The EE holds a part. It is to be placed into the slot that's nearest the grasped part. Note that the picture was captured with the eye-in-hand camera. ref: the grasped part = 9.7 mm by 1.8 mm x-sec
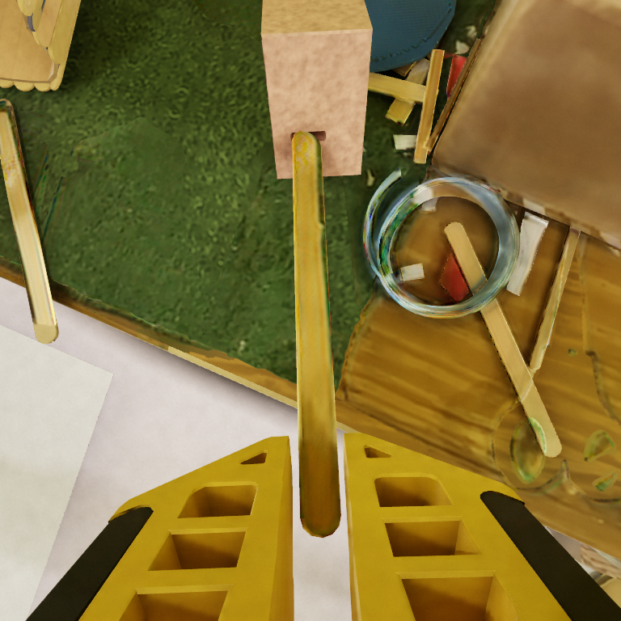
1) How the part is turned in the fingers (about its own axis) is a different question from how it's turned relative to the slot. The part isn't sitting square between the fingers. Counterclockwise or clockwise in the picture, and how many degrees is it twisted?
Clockwise, 28°
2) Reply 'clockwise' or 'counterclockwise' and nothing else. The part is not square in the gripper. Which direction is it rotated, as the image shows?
clockwise
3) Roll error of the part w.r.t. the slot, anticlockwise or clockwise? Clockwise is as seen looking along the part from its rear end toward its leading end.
Clockwise
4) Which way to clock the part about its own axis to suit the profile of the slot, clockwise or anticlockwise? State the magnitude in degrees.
27° anticlockwise
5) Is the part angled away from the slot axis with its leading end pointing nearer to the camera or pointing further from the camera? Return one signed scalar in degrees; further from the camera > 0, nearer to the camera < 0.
-13
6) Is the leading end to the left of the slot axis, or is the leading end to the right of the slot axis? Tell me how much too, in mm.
0.5 mm left
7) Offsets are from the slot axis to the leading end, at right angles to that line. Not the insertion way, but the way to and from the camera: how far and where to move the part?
1.5 mm farther from the camera
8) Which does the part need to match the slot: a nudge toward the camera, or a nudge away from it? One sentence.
It needs a nudge away from the camera.
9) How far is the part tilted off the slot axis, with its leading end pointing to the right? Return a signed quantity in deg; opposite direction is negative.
1
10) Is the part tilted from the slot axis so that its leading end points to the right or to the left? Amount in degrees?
1° right
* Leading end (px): (306, 133)
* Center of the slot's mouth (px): (308, 136)
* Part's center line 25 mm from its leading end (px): (308, 198)
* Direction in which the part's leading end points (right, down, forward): [-0.03, -0.93, 0.38]
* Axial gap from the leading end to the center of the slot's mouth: 0.3 mm
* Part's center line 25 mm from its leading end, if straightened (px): (309, 183)
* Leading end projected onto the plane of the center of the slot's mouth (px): (306, 132)
